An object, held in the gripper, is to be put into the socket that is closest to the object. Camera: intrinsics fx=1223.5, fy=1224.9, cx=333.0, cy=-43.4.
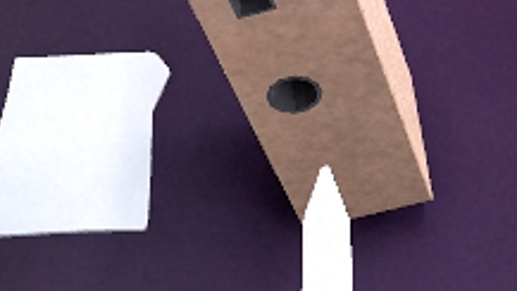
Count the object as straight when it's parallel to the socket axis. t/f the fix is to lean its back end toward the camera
false

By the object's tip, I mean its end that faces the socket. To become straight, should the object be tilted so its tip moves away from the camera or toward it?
It should be tilted so its tip moves toward the camera.
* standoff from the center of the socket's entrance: 25.0 mm

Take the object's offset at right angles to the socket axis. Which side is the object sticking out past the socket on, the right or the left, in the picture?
right

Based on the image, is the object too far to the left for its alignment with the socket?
No
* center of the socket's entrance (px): (294, 95)
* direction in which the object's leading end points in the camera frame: [-0.02, -0.50, 0.87]
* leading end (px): (325, 168)

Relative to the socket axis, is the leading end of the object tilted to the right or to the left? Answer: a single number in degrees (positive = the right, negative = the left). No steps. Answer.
3

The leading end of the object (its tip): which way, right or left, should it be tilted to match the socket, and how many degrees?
Left, 3°
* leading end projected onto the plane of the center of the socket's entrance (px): (315, 73)
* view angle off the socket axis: 48°

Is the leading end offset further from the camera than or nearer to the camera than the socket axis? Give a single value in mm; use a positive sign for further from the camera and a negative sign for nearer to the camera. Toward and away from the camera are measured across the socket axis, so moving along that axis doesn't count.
-6.2

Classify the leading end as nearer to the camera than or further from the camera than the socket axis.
nearer
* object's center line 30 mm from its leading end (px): (327, 281)
